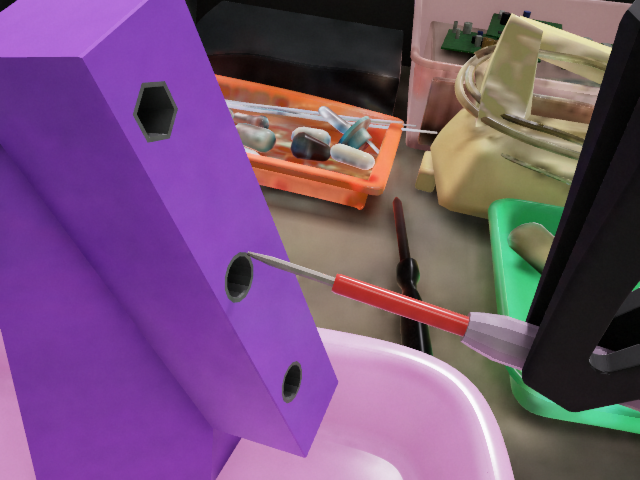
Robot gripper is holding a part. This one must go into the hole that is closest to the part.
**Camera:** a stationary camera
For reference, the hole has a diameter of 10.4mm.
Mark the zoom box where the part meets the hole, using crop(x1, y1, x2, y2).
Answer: crop(150, 150, 350, 350)
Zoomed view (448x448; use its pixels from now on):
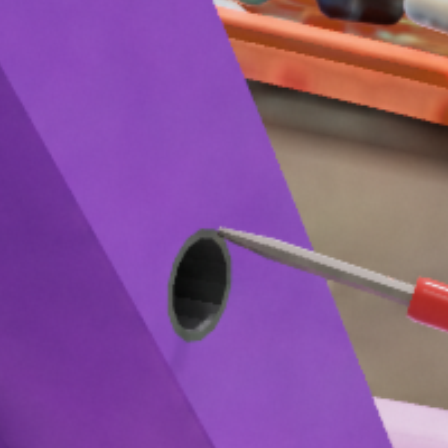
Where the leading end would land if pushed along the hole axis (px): (210, 229)
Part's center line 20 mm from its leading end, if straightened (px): (385, 258)
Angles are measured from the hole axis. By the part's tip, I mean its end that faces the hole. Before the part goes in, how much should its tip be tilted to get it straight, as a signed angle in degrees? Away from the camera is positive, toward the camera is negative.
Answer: +20.5°
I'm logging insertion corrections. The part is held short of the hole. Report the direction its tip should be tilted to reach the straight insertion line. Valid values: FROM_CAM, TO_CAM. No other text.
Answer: FROM_CAM
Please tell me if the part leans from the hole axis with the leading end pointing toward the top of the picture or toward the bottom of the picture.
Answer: Up
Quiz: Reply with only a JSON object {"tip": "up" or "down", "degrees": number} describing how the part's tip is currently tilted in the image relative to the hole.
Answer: {"tip": "up", "degrees": 8.9}
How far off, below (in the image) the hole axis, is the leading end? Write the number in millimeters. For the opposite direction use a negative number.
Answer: -6.0
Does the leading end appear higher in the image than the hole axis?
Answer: Yes
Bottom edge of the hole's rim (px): (192, 333)
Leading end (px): (218, 231)
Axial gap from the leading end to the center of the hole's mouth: 1.1 mm
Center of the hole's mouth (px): (200, 285)
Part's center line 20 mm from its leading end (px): (395, 290)
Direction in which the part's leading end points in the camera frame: [-0.94, -0.31, 0.10]
